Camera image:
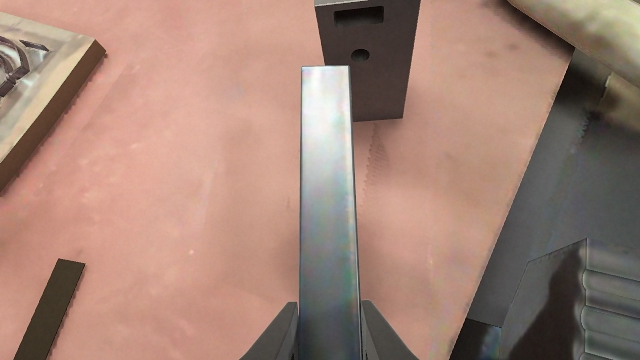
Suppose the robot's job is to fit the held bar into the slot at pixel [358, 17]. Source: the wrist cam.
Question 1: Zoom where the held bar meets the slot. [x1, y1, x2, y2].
[180, 0, 500, 320]
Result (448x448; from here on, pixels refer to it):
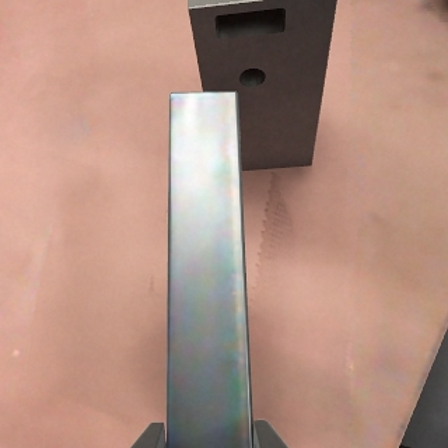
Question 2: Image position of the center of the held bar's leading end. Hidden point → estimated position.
(203, 98)
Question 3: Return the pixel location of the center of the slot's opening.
(250, 24)
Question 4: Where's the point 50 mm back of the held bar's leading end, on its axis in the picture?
(206, 263)
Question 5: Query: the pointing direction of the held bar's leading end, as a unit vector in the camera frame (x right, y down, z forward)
[-0.01, -0.95, 0.32]
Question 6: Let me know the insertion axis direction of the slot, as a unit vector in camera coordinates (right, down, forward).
[-0.01, -0.92, 0.38]
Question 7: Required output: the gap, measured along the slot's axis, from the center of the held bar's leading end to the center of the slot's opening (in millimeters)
23.3 mm
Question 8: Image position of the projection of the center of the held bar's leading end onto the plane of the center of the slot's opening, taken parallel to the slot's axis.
(202, 37)
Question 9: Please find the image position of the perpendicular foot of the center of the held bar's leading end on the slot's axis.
(254, 86)
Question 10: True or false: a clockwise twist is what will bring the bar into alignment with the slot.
False
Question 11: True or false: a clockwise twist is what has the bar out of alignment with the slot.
True
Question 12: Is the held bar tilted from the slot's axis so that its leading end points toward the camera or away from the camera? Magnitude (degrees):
Toward, 4 degrees
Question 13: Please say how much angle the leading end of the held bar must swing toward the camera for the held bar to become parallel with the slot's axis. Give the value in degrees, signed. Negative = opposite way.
-4
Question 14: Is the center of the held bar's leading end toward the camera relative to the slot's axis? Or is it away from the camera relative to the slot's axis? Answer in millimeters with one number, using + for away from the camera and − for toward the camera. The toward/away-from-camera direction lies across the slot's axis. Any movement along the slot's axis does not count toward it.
+3.6
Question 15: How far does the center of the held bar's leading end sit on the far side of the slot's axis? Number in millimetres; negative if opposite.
+3.6
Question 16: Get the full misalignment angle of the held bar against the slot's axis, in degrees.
4 degrees
